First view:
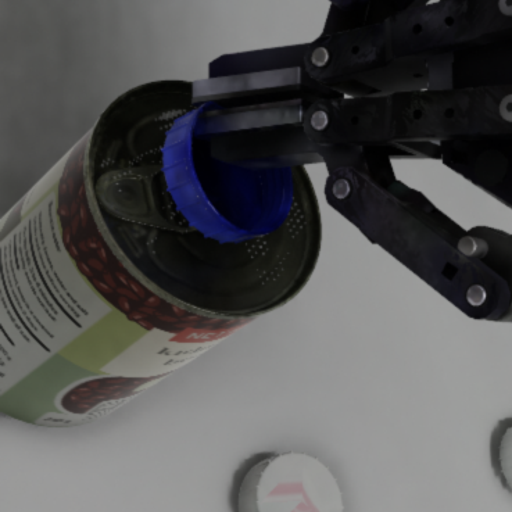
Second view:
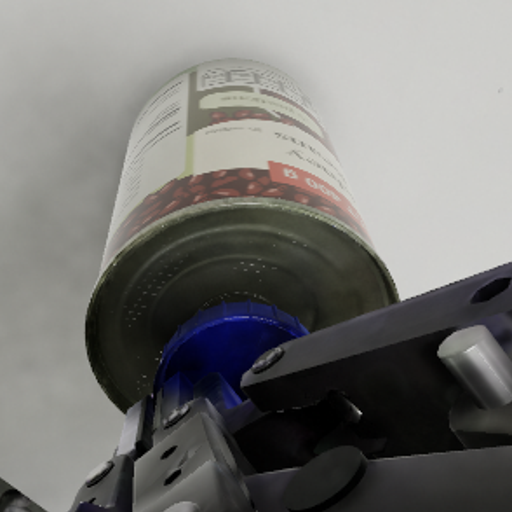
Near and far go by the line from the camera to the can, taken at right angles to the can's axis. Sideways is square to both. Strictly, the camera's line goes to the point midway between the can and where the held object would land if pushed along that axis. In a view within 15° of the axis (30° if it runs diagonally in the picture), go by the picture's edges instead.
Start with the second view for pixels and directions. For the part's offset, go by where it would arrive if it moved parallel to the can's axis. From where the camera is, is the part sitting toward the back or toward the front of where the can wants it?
back
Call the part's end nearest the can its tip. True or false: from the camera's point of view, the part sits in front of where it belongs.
False
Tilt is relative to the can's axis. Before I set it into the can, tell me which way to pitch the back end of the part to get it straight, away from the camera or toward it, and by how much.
Away from the camera by 14°
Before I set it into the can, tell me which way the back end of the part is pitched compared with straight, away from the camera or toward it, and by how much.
Toward the camera by 14°
